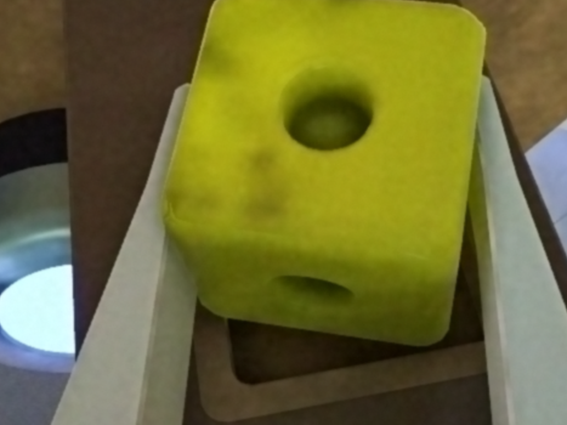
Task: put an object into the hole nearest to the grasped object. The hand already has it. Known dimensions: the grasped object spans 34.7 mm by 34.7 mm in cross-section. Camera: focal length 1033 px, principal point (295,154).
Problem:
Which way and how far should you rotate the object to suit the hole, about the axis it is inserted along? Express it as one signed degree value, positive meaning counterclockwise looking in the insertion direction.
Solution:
+21.1°

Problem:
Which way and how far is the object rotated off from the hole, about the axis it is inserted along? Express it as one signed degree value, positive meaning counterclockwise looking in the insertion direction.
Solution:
-21.1°

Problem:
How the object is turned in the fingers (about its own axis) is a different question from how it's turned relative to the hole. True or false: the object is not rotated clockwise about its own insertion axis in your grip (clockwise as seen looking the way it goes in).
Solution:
False

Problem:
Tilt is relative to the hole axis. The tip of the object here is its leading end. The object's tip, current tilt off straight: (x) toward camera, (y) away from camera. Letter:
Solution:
y

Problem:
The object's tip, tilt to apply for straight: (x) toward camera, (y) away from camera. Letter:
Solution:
x
